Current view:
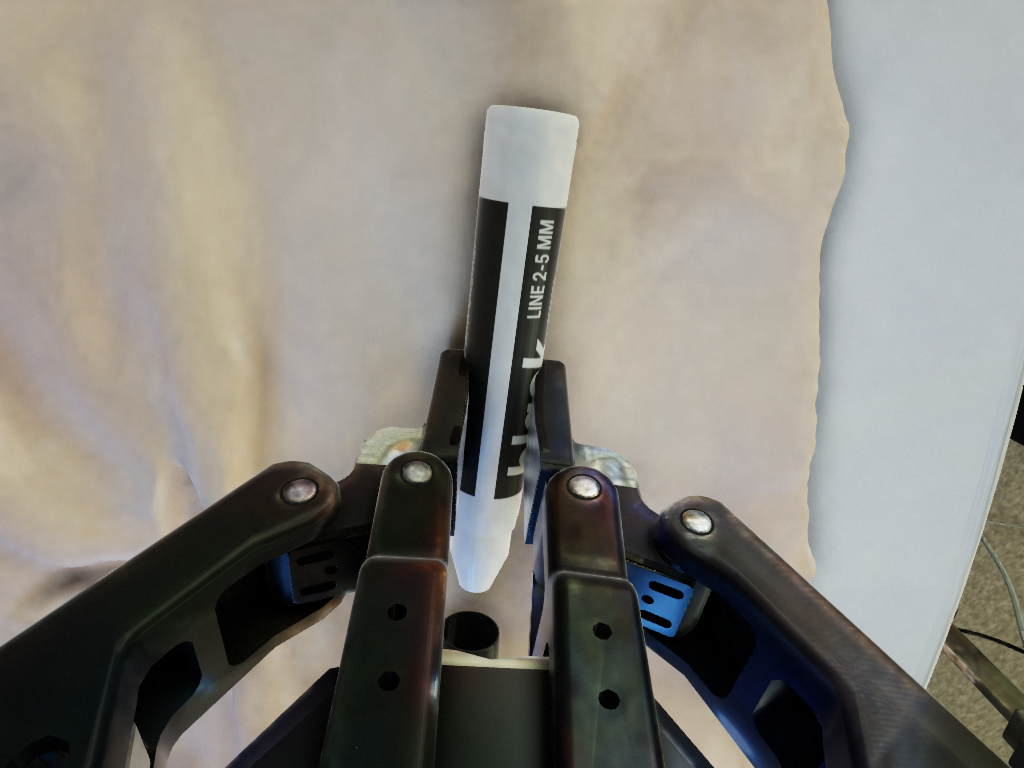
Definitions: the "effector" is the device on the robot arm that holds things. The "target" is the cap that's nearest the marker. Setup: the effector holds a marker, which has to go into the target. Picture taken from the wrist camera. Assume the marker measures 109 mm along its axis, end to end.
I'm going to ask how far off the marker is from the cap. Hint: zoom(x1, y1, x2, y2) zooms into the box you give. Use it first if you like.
zoom(270, 398, 640, 768)
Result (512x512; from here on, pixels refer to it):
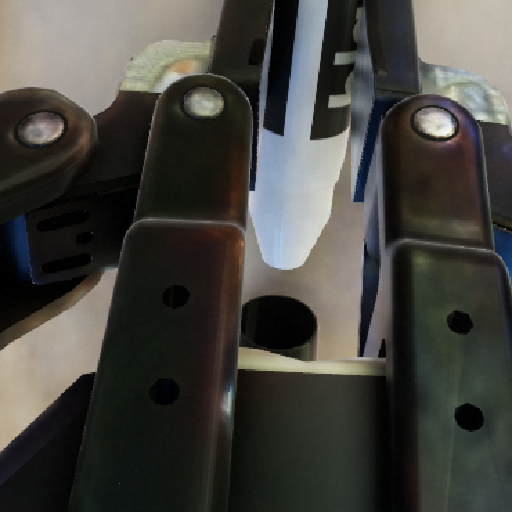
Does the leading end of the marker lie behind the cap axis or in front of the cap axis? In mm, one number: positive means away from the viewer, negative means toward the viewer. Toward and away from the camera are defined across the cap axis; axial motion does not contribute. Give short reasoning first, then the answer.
Leading end at (283, 255), cap at (277, 321)
Gap along the axis ≈ 15.9 mm
Pushed straight in, it lands at (275, 327)
Its miss has a component of 5.6 px toward the viewer
Scale that way ≈ 3.7 px/mm
Offset = 5.6 / 3.7 = 1.5 mm
Answer: -1.5
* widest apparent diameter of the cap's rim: 78 px
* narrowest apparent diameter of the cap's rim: 53 px
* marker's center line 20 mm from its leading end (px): (295, 158)
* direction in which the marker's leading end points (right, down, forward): [-0.12, 0.94, 0.33]
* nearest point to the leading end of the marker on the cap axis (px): (285, 250)
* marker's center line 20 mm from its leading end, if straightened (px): (295, 157)
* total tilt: 1 degree
